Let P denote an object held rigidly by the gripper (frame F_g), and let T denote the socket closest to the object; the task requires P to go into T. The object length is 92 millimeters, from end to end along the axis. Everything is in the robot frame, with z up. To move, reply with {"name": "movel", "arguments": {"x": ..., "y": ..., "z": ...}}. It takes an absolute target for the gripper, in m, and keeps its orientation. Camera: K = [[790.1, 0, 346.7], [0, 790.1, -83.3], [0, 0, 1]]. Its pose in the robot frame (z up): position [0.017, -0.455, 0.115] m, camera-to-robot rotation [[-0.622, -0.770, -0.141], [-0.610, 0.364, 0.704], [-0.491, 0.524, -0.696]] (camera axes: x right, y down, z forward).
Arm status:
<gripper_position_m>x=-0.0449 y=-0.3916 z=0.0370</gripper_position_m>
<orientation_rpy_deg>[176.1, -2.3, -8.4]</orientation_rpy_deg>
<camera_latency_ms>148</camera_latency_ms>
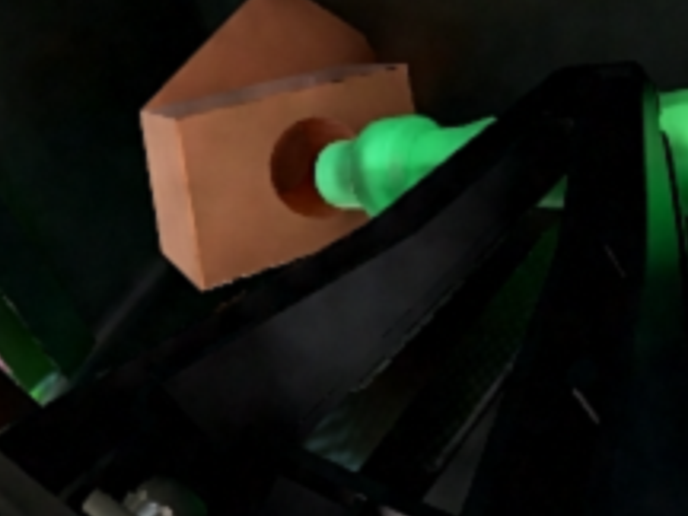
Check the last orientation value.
[176.1, -2.3, -8.4]
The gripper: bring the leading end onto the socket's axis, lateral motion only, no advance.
{"name": "movel", "arguments": {"x": -0.0455, "y": -0.3918, "z": 0.0363}}
